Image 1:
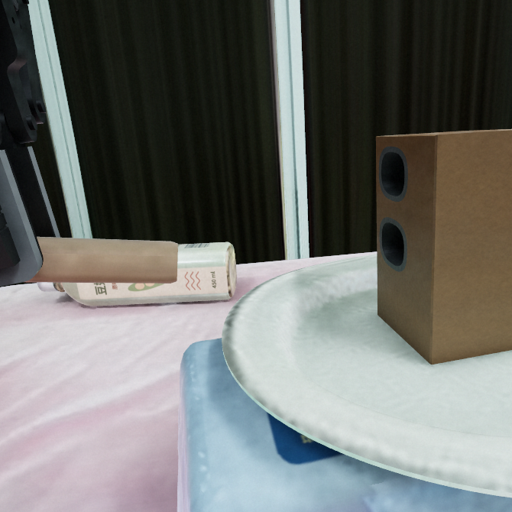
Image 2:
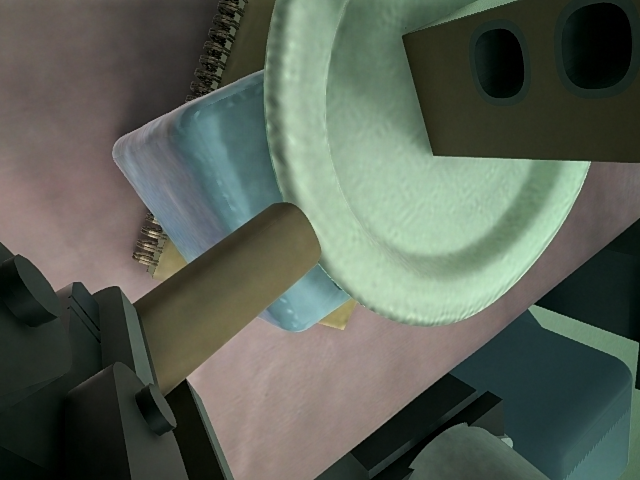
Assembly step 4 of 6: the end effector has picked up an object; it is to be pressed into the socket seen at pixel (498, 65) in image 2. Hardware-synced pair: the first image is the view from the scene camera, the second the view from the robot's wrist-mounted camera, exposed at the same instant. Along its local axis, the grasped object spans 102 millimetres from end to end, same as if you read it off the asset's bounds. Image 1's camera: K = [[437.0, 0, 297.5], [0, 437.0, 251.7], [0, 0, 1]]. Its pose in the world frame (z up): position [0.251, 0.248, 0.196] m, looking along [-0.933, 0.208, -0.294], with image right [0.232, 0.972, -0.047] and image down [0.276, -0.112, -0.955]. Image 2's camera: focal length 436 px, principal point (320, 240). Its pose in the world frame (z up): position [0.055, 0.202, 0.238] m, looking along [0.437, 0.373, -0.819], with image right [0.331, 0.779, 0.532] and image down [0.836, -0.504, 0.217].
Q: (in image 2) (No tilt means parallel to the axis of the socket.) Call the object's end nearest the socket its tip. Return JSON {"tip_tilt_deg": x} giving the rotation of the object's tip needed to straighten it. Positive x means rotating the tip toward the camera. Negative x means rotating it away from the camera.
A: {"tip_tilt_deg": 7.6}
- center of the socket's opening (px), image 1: (392, 244)
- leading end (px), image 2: (299, 230)
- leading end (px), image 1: (177, 262)
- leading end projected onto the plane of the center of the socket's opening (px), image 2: (518, 94)

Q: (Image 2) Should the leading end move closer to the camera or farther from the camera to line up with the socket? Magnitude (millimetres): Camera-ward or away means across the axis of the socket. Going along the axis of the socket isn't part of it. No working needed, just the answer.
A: 2 mm farther

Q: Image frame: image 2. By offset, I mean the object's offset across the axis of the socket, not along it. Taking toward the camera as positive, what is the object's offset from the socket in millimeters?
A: 2 mm
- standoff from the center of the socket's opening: 87 mm
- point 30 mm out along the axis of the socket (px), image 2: (433, 101)
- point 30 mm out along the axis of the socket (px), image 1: (323, 252)

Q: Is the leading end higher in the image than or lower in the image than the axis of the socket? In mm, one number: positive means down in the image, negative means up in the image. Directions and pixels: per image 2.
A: 11

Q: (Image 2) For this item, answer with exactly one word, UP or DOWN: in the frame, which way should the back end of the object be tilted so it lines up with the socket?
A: UP
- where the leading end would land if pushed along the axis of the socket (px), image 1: (403, 236)
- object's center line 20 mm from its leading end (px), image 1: (116, 260)
